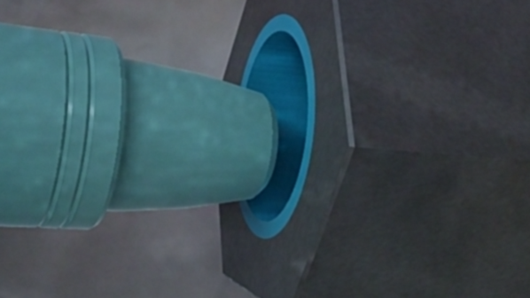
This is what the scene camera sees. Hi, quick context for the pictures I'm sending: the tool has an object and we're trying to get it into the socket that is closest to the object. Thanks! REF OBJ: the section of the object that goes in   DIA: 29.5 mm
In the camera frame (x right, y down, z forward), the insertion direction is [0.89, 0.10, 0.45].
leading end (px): (262, 146)
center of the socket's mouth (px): (271, 125)
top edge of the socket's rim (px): (279, 30)
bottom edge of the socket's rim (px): (262, 221)
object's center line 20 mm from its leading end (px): (140, 135)
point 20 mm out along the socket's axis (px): (151, 115)
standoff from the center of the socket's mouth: 1.8 mm
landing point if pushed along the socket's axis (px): (272, 147)
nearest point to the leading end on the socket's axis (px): (261, 124)
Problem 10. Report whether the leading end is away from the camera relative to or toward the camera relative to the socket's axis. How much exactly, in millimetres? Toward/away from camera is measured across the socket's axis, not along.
1.4 mm toward
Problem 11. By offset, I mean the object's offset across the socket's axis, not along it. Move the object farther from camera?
Yes
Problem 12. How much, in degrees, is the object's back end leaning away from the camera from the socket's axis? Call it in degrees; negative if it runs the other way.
0
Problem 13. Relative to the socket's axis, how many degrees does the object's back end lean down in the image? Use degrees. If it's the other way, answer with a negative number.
-1
